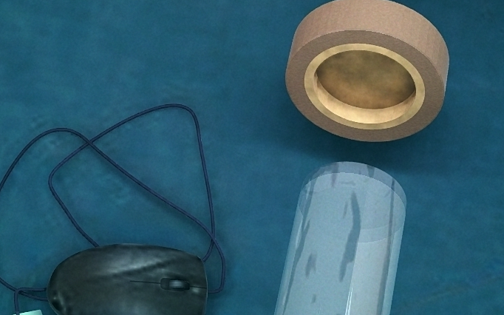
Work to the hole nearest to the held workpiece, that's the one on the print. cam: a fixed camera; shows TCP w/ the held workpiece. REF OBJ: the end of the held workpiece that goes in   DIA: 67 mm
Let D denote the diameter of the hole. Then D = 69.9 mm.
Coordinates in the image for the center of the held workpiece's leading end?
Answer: (354, 196)
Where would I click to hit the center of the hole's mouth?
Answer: (364, 87)
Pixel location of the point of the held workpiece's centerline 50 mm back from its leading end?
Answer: (342, 258)
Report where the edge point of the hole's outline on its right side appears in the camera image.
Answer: (415, 96)
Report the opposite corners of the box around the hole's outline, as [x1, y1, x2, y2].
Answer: [312, 50, 416, 123]
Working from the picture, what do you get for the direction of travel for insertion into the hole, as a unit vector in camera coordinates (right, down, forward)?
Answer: [0.18, -0.73, 0.66]
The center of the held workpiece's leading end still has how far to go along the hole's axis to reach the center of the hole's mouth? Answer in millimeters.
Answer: 110.5 mm
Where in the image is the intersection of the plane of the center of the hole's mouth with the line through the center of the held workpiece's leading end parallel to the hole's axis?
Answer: (376, 71)
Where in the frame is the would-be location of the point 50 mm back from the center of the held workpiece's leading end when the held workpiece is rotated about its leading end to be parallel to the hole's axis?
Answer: (342, 257)
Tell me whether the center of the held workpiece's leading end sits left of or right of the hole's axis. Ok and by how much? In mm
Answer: Right, 6.1 mm
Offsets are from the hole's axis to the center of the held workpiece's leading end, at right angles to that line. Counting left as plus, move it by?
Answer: 6.1 mm
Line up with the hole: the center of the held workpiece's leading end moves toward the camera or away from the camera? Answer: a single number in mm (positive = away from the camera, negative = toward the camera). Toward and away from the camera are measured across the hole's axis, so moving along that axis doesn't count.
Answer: 16.7
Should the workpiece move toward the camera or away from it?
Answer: away
